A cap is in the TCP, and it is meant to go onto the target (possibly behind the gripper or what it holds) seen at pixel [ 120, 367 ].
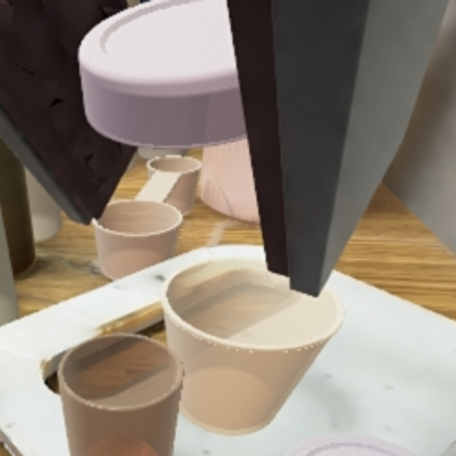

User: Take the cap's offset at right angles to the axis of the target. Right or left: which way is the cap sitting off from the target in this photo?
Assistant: right
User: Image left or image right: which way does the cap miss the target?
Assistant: Image right
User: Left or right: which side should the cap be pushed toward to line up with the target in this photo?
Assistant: left
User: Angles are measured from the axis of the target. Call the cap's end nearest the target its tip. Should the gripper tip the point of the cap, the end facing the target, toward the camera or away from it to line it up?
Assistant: Toward the camera
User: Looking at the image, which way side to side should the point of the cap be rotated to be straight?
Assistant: Left
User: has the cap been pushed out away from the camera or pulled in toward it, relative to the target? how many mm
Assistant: pulled in toward the camera, 0.9 mm
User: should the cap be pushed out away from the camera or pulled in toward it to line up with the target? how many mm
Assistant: pushed out away from the camera, 0.9 mm
